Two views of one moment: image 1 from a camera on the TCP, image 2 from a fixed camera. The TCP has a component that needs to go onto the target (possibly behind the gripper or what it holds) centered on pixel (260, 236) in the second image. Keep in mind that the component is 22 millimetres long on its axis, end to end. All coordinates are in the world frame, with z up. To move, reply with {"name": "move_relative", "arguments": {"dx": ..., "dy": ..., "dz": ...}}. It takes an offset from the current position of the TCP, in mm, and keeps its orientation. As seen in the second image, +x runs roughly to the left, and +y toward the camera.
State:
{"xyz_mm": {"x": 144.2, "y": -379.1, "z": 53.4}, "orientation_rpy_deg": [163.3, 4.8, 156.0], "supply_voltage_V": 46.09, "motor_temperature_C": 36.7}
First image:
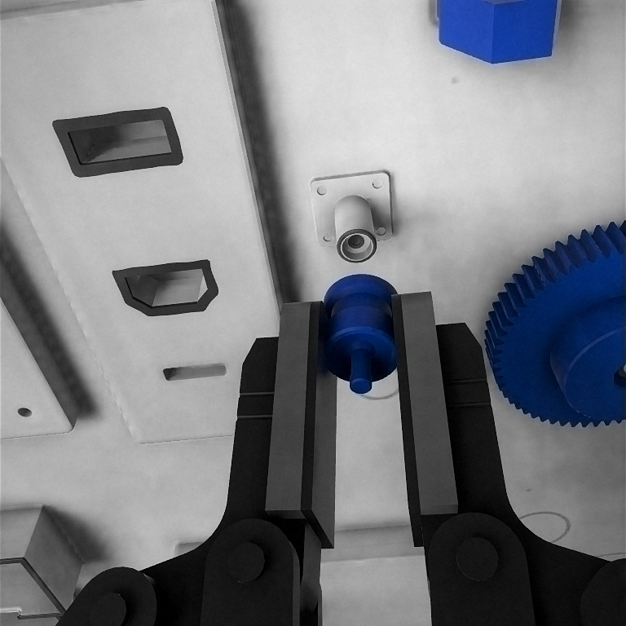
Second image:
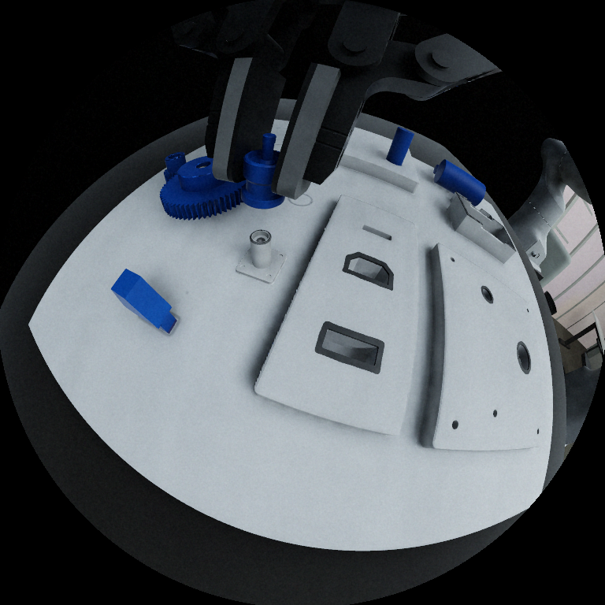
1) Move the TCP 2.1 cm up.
{"name": "move_relative", "arguments": {"dx": 0.0, "dy": 0.0, "dz": 21.0}}
